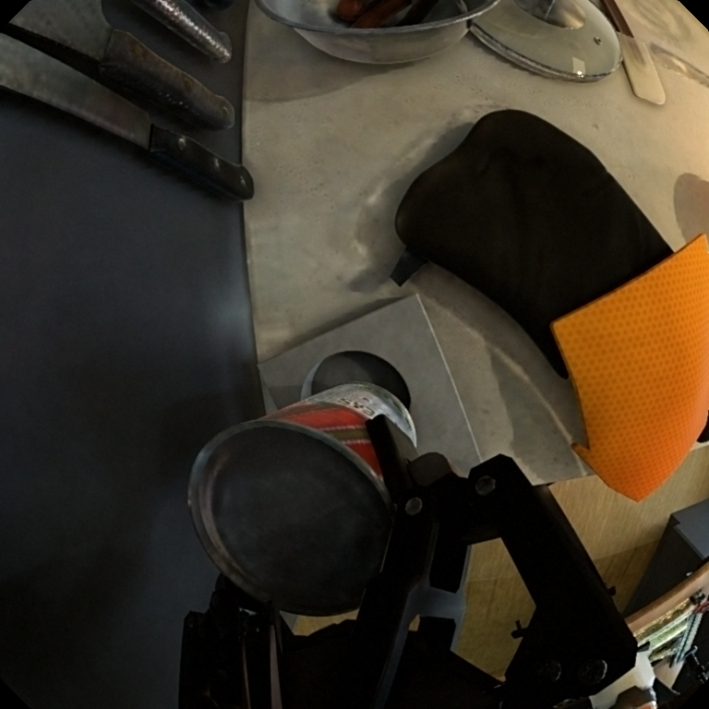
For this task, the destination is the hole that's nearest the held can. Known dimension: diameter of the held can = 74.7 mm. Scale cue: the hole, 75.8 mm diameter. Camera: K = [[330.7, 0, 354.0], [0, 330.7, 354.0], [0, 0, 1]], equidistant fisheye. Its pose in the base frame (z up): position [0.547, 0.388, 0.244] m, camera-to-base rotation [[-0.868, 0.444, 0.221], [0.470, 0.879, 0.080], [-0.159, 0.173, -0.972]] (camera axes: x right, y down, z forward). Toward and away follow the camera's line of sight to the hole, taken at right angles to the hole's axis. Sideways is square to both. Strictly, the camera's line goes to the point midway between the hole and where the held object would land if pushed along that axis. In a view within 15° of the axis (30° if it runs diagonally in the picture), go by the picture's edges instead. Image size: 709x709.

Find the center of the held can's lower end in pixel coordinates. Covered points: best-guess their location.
(356, 440)
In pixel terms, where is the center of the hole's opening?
(354, 406)
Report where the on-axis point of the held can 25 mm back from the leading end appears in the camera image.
(346, 452)
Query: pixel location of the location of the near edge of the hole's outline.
(375, 355)
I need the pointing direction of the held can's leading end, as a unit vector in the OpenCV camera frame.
[0.21, -0.02, 0.98]
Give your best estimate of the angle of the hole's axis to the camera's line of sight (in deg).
21
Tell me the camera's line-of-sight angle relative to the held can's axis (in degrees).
20
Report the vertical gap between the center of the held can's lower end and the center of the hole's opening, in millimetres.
21.2
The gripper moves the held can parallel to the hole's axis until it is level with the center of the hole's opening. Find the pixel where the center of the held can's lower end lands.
(360, 427)
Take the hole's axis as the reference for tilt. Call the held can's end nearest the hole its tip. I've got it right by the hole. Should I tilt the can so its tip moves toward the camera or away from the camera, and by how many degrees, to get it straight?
Tip toward the camera, 7°
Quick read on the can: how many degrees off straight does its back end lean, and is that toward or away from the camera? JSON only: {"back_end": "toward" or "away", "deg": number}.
{"back_end": "toward", "deg": 7}
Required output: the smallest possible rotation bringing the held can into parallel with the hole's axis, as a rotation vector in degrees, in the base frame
[-9, 1, 0]
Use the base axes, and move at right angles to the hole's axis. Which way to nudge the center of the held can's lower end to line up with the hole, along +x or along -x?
-x
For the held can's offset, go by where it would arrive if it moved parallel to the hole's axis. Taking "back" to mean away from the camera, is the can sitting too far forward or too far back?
too far back
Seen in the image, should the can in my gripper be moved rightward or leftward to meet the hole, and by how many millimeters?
Leftward, 9.7 mm
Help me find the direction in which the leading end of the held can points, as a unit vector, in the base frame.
[0.02, 0.16, -0.99]
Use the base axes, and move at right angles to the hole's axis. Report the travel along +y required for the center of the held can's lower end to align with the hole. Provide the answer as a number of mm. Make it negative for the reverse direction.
-15.7
